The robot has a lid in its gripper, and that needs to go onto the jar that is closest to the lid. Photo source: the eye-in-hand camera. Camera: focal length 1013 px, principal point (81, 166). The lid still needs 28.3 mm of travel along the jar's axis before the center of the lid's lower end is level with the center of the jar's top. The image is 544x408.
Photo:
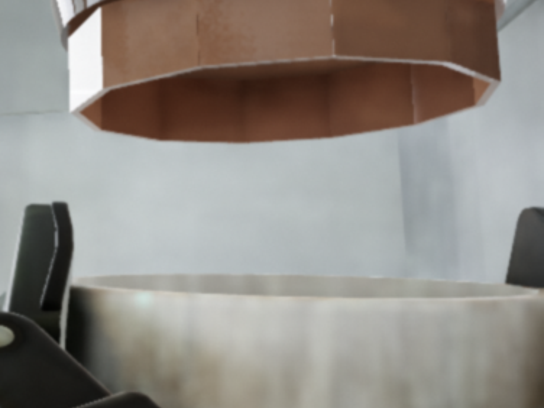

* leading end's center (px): (294, 283)
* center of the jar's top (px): (277, 109)
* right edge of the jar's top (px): (496, 95)
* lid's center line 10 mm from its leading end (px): (294, 349)
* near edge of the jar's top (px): (273, 58)
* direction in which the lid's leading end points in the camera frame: [0.01, -1.00, 0.06]
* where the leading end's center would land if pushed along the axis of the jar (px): (284, 102)
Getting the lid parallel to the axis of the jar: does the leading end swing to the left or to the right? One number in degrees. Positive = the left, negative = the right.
+3
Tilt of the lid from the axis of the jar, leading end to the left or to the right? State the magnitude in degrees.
3° right
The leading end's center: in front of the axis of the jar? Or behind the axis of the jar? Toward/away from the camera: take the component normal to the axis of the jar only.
in front
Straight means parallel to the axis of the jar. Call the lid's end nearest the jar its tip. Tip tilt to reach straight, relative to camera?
4° away from the camera.
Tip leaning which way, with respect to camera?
Toward the camera.
